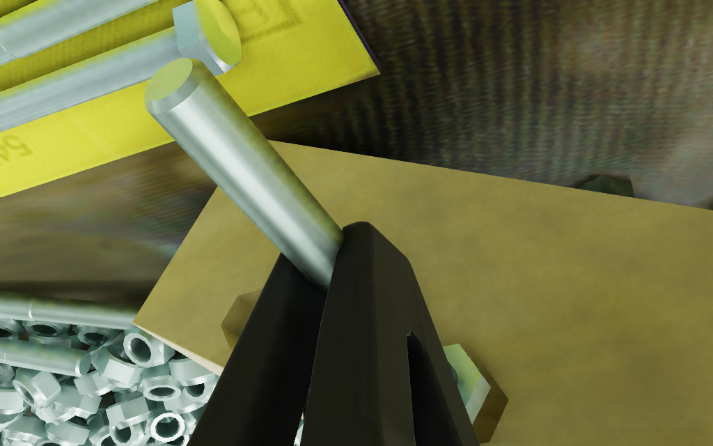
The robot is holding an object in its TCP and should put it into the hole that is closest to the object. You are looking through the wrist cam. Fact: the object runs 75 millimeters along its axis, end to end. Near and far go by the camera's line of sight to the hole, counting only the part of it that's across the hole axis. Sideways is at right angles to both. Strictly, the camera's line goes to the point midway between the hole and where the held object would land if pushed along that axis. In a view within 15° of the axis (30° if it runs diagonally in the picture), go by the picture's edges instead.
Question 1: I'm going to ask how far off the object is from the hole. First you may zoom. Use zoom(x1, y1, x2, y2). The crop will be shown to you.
zoom(240, 116, 570, 446)
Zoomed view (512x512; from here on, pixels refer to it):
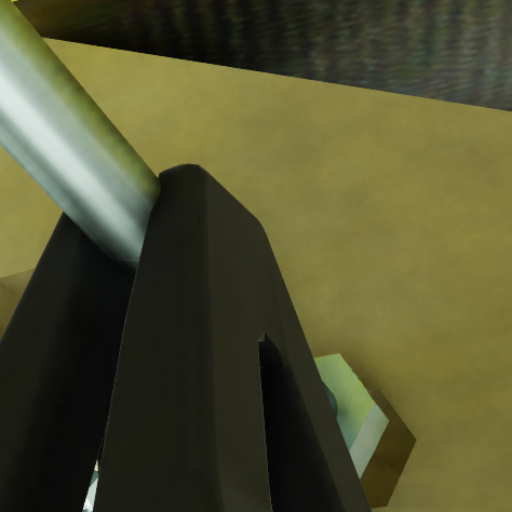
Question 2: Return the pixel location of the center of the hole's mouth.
(349, 451)
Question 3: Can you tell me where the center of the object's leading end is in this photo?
(325, 435)
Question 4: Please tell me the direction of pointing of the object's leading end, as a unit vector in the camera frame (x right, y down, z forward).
[0.46, 0.58, 0.67]
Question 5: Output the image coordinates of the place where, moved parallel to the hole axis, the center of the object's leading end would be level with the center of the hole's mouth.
(346, 453)
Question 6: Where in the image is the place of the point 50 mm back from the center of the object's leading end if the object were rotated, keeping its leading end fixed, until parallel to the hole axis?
(58, 205)
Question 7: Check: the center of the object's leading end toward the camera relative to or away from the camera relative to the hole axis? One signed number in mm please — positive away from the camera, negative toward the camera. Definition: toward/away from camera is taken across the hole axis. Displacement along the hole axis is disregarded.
0.2
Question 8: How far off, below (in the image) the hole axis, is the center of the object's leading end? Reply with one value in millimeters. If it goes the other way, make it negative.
0.4
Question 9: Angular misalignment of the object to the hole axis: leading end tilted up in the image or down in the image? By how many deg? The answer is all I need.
Down, 4.4°
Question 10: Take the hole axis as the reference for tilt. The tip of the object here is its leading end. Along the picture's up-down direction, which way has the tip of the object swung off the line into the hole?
Downward
